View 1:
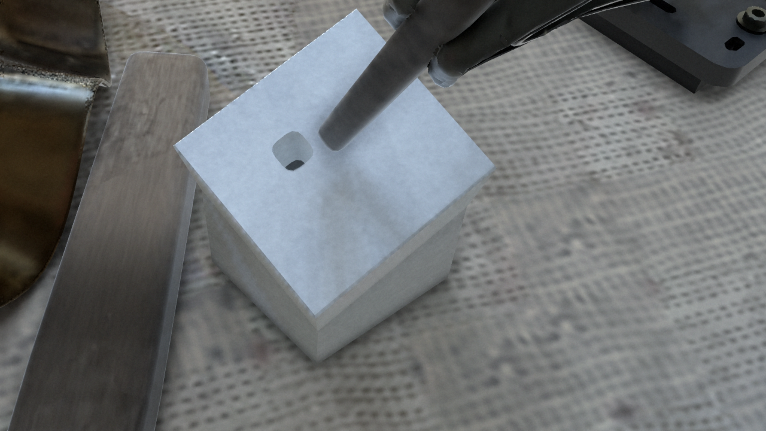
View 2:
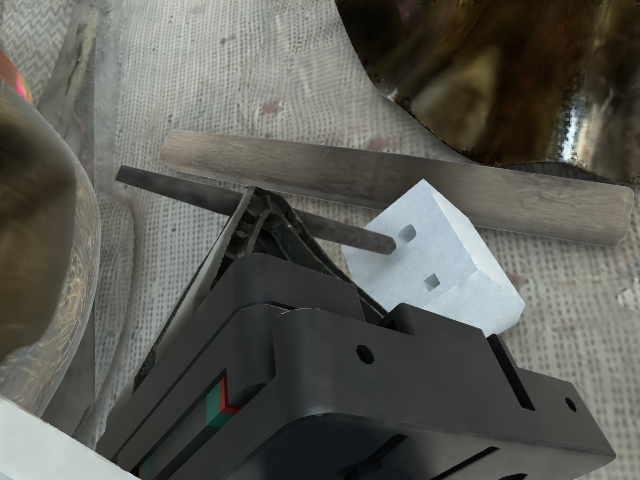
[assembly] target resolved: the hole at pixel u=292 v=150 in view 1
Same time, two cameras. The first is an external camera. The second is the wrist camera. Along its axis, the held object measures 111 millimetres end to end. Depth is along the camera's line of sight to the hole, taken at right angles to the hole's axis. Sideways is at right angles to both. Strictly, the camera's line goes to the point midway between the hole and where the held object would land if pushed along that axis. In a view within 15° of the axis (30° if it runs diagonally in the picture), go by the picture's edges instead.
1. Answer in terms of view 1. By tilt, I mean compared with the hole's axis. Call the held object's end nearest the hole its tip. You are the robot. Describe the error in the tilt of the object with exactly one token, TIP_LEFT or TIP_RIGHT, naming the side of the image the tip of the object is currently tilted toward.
TIP_LEFT

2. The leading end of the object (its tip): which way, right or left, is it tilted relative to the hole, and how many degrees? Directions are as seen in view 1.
Left, 11°

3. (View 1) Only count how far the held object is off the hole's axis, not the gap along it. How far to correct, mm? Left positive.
10 mm

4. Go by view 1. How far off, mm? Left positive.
-10 mm

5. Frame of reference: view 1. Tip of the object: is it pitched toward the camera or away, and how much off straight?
Away, 5°

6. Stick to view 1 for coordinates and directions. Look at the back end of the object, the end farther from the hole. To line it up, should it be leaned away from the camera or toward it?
Away

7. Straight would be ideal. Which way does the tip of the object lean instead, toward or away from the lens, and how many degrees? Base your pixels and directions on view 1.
Away from the lens, 5°
